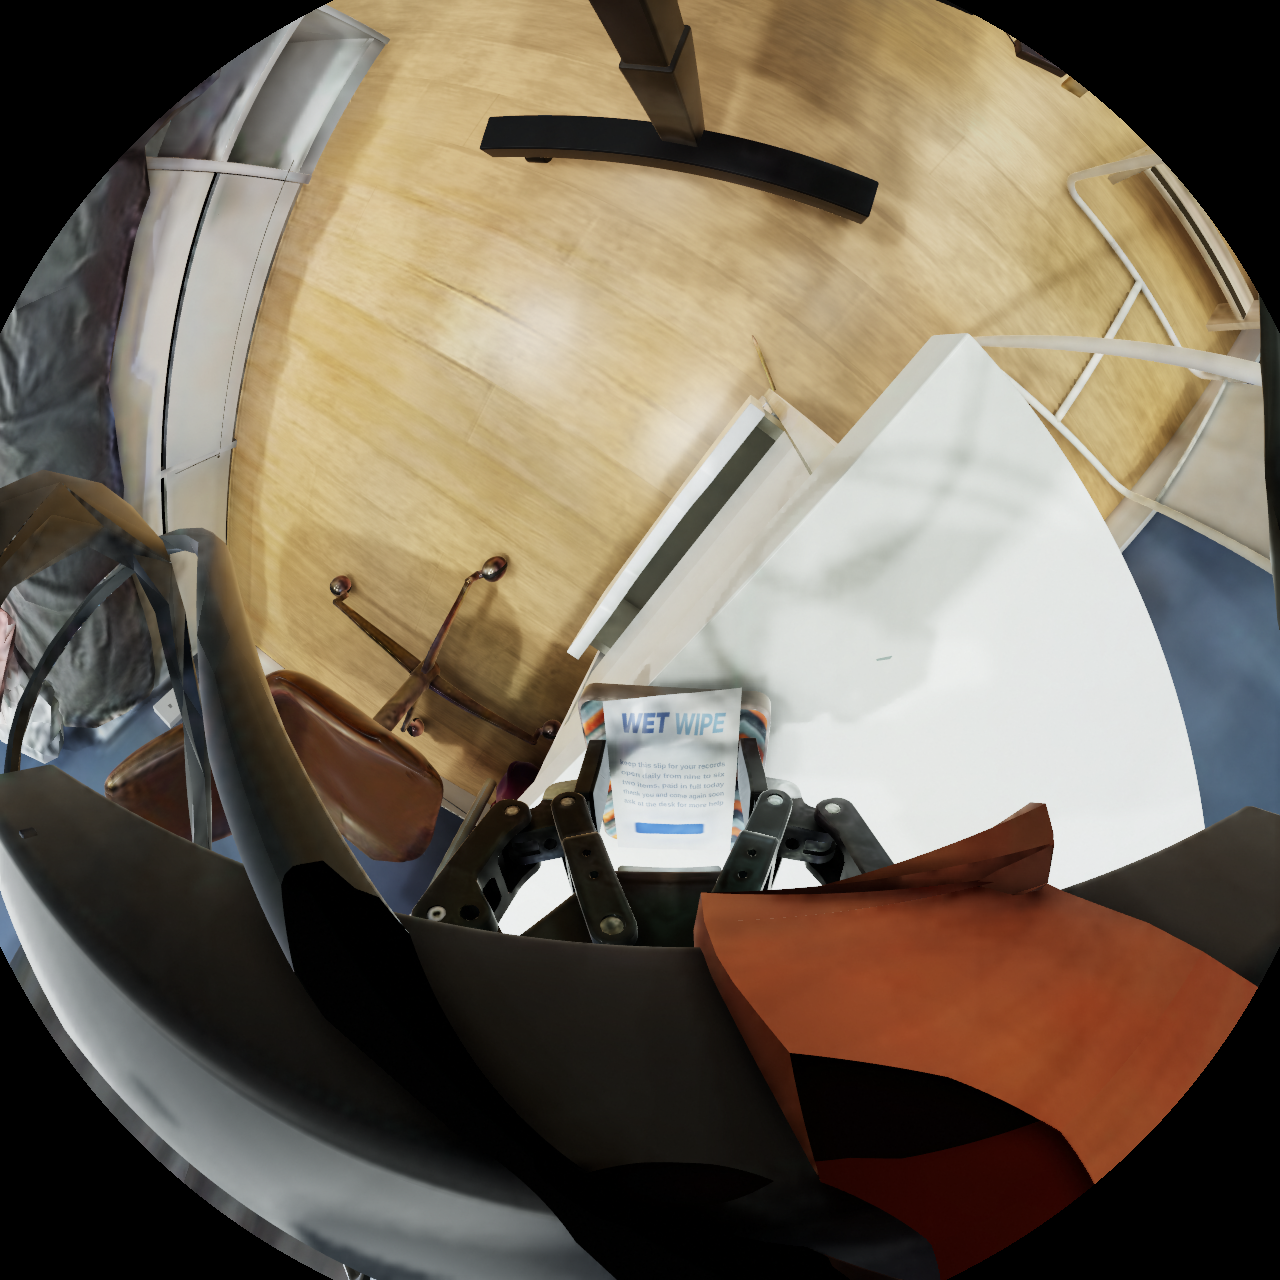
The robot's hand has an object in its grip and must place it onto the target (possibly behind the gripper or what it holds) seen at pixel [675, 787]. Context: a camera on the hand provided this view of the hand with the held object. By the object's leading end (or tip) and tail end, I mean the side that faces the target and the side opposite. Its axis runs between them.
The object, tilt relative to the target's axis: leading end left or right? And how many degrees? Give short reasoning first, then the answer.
Leading end at [672, 779]
10 mm back along its center line: [671, 794]
If it were straight, that would be at [669, 797]
The difference has a component of 1.6 px right
At about 2.43 px/mm, that's 1.6 / 2.43 = 0.7 mm
Its tail end leans asin(0.7 / 10) = 4° that way, so its leading end points left
=> left, 4°
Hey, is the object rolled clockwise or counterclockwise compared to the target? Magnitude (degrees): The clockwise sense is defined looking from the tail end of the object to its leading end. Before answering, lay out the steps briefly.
Across its leading end, its midline runs from [610, 777] to [736, 780]
Matched to the target, that would run from [610, 778] to [736, 780]
So it's rolled about 0°
=> 0°
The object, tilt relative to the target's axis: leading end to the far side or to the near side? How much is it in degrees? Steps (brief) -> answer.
If it were straight, the object would be seen about 49° from end-on
It's seen about 38° from end-on
Its tail end leans 49 - 38 = 11° to the near side, so its leading end points to the far side
=> far side, 11°
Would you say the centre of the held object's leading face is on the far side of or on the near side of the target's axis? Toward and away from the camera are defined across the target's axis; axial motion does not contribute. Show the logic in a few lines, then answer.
Leading end at [672, 779], target at [675, 787]
Gap along the axis ≈ 10.1 mm
Pushed straight on, it lands at [676, 762]
Its miss has a component of 24.1 px to the near side
Scale that way ≈ 1.44 px/mm
Offset = 24.1 / 1.44 = 16.7 mm
=> near side
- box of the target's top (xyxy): [574, 696, 772, 853]
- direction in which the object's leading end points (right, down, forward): [0.11, -0.37, 0.92]
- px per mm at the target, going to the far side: 1.4
